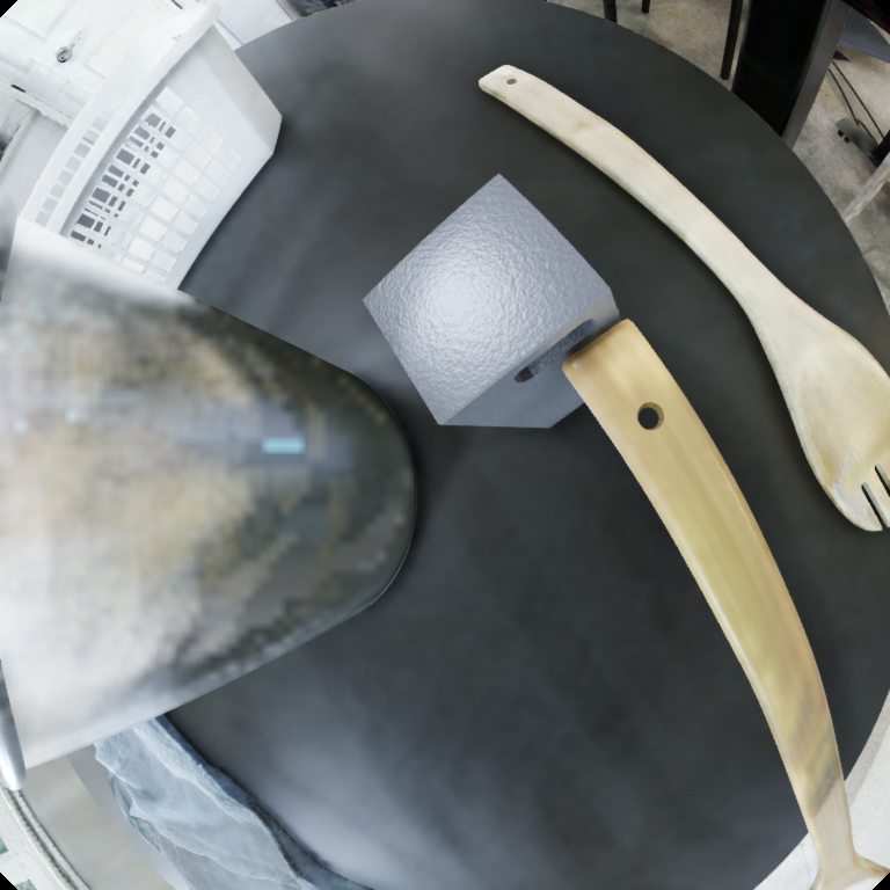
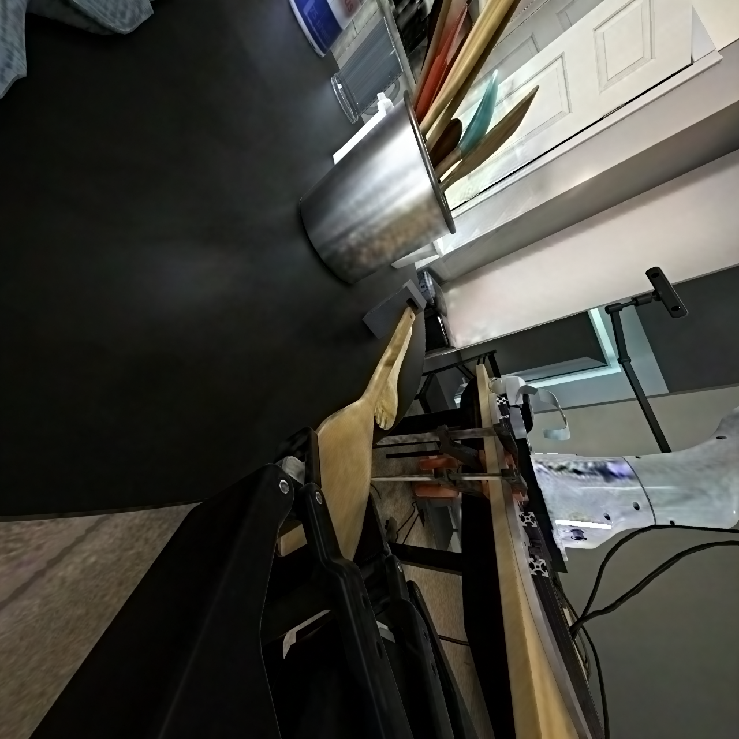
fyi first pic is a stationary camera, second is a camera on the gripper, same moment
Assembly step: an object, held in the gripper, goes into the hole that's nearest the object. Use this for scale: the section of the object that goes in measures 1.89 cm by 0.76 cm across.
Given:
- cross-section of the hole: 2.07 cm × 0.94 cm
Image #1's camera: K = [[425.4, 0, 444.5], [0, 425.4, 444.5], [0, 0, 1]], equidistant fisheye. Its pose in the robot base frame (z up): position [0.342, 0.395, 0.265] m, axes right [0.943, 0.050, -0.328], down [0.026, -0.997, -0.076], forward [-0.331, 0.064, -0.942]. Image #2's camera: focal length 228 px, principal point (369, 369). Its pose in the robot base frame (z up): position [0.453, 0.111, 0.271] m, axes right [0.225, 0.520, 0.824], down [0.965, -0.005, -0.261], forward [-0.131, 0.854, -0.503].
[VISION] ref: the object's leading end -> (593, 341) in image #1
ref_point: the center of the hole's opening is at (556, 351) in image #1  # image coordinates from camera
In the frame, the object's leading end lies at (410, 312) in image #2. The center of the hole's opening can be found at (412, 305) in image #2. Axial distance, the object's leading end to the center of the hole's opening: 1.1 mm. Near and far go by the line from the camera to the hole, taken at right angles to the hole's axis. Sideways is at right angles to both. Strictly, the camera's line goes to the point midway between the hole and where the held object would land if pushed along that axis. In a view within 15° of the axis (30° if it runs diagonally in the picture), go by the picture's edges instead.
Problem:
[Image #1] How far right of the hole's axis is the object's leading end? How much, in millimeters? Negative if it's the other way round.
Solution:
7.8
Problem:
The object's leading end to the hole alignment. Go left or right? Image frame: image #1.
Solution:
left
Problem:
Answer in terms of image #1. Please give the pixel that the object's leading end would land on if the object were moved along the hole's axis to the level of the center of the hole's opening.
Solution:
(590, 337)
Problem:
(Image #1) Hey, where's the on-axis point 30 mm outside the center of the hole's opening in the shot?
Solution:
(641, 477)
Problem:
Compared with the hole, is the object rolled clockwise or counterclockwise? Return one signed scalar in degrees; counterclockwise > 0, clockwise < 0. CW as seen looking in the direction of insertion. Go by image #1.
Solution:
-9
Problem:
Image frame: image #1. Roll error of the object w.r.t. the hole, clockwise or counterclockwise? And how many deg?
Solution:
clockwise, 9°
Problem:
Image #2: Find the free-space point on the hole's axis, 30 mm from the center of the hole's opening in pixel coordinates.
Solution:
(408, 312)
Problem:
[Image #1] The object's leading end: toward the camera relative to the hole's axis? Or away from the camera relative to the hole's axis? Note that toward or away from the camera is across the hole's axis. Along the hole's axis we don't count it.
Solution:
away
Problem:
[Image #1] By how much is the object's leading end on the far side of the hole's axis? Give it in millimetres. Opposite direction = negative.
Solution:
7.2
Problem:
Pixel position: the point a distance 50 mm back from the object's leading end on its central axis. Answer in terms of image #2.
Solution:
(404, 326)
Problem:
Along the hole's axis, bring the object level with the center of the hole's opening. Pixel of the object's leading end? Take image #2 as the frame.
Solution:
(411, 312)
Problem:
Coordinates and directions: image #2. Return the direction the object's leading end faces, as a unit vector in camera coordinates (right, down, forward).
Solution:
[0.30, -0.56, 0.77]
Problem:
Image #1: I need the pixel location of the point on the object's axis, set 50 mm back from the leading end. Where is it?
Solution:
(720, 538)
